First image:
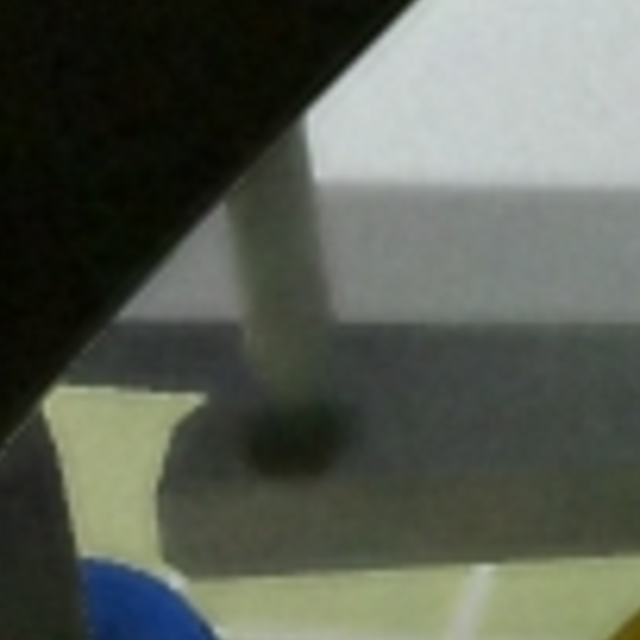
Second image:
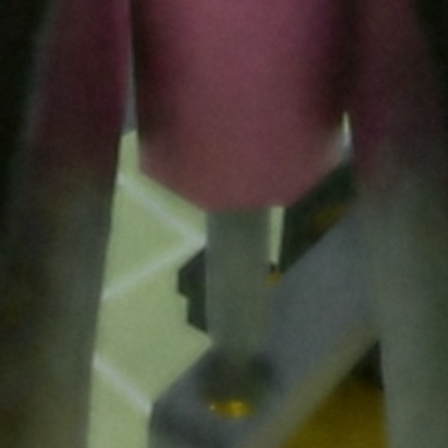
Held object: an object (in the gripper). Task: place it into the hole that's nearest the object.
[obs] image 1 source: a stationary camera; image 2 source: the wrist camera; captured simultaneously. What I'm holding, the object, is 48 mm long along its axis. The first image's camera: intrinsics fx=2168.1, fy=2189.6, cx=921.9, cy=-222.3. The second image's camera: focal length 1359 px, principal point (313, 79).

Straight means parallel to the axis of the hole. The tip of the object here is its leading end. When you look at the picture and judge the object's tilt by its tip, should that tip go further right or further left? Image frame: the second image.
The tip should go further left.
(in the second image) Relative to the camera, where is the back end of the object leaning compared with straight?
Toward the camera
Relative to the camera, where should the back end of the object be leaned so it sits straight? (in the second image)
Away from the camera
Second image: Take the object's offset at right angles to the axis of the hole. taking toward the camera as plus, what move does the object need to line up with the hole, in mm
+1 mm
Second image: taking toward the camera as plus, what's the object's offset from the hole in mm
-1 mm
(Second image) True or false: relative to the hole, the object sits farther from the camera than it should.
True
